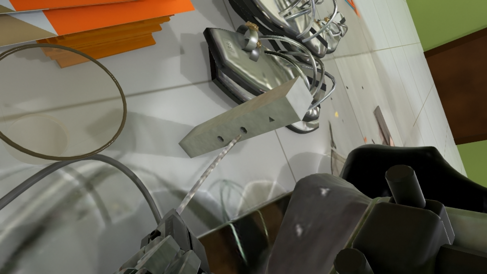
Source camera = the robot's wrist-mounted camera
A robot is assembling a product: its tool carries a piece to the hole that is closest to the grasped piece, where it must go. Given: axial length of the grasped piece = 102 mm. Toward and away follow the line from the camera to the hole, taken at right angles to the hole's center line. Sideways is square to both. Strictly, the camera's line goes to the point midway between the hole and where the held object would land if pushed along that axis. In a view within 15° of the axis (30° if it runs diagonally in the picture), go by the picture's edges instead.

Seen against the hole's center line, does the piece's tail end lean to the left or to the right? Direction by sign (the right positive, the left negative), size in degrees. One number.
0.0
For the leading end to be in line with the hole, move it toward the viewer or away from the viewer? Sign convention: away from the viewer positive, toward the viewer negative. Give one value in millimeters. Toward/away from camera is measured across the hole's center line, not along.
2.7
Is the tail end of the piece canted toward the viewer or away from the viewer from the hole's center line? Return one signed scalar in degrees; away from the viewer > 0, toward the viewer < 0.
0.7
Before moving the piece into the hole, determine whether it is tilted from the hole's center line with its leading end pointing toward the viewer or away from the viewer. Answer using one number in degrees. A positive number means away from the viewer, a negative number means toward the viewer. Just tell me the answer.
-0.7
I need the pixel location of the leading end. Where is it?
(239, 135)
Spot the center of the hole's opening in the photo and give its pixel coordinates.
(243, 130)
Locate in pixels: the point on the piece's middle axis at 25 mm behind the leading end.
(225, 154)
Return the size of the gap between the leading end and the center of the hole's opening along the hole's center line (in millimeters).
10.0 mm
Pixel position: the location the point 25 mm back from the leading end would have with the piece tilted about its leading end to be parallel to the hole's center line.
(225, 154)
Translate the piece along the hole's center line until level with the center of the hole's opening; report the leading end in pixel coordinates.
(245, 129)
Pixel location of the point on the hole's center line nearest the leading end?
(238, 136)
